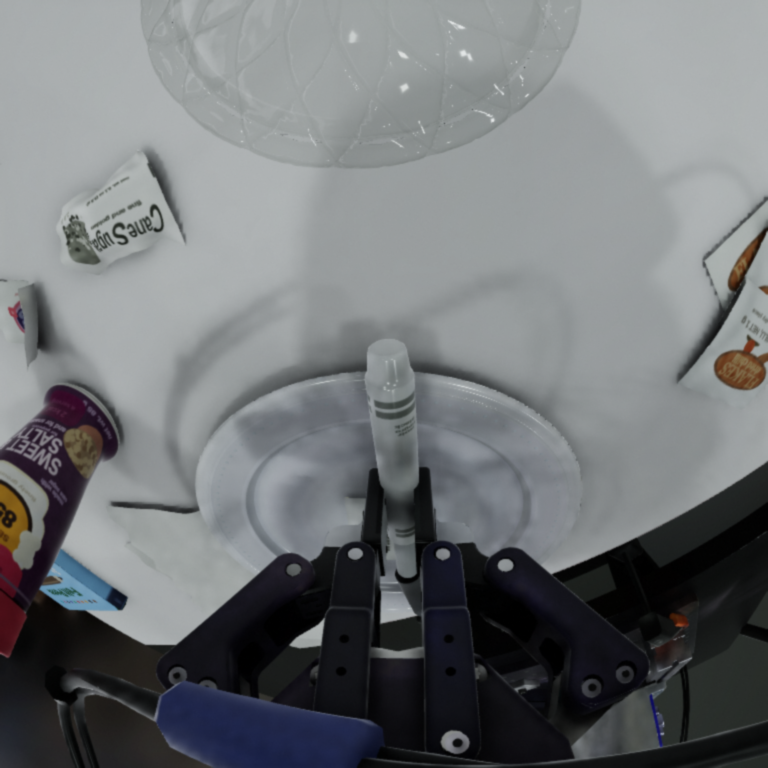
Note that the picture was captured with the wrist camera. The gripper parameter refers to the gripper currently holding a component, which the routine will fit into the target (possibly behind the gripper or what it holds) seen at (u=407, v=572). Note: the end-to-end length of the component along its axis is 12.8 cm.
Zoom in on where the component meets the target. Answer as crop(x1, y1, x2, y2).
crop(350, 510, 480, 640)
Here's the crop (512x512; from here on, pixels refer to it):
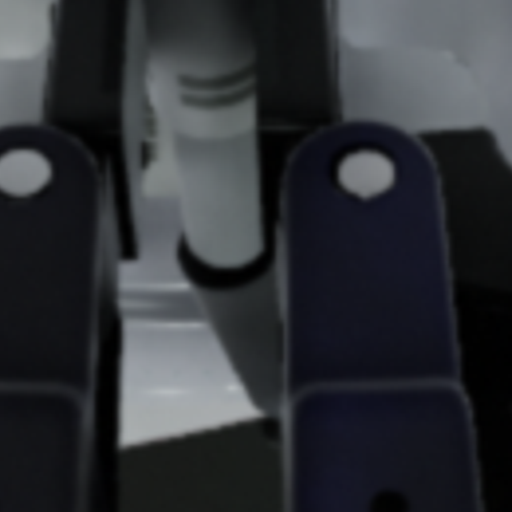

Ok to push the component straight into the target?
No. Tilt the component's rear end 8° left and 8° farther from the camera, pivoting on its leading end. Shift the component 6.6 mm farther from the camera. Then push it straight in.
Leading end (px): (227, 230)
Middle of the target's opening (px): (228, 246)
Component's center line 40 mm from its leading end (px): (212, 66)
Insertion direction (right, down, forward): [0.26, 0.82, 0.50]
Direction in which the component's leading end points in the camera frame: [0.09, 0.80, 0.59]
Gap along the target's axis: 13.5 mm
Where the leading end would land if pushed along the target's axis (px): (249, 279)
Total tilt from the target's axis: 11°
